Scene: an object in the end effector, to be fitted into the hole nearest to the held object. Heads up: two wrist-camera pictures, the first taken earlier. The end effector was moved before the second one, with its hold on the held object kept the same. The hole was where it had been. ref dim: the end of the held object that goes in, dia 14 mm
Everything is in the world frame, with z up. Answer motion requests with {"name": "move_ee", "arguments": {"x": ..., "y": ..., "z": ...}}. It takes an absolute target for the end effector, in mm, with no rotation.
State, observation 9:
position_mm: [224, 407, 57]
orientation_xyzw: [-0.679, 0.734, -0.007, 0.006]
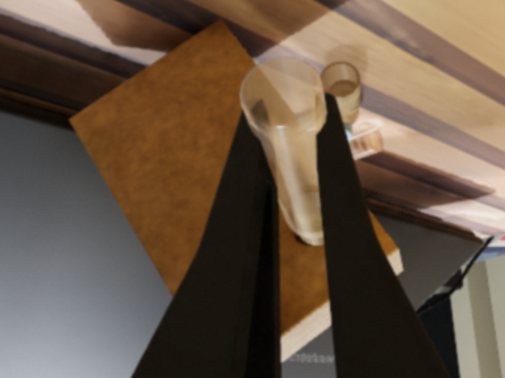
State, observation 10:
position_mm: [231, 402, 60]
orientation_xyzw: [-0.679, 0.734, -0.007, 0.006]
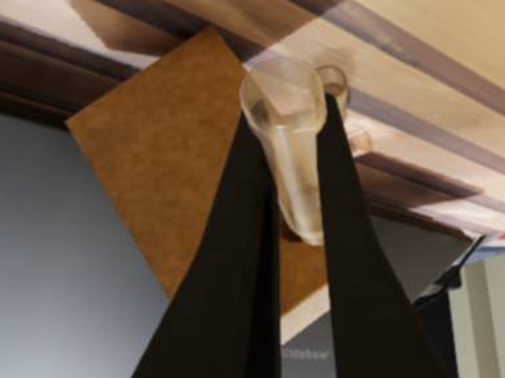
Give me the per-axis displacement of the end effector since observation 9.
[7, -5, 3]
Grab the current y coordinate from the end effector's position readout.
402
